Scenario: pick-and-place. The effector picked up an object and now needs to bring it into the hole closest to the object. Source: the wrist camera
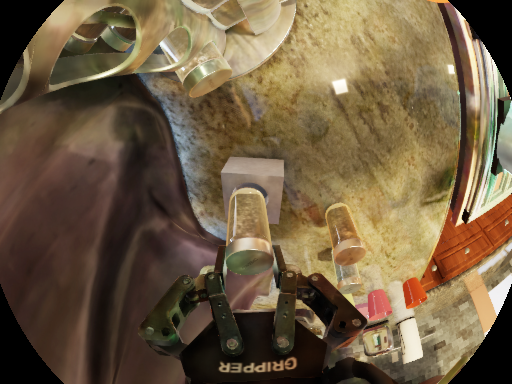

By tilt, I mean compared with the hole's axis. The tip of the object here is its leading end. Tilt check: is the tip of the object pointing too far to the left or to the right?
left
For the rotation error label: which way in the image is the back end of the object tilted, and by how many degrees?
Right, 10°
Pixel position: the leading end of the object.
[247, 201]
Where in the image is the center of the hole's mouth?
[250, 198]
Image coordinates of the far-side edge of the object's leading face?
[244, 213]
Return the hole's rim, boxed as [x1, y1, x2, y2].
[232, 182, 268, 212]
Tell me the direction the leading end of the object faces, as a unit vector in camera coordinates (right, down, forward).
[-0.06, -0.57, 0.82]
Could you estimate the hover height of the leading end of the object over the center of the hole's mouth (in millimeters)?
4.8
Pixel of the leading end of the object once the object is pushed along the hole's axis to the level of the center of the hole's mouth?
[247, 198]
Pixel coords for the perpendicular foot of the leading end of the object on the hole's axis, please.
[249, 200]
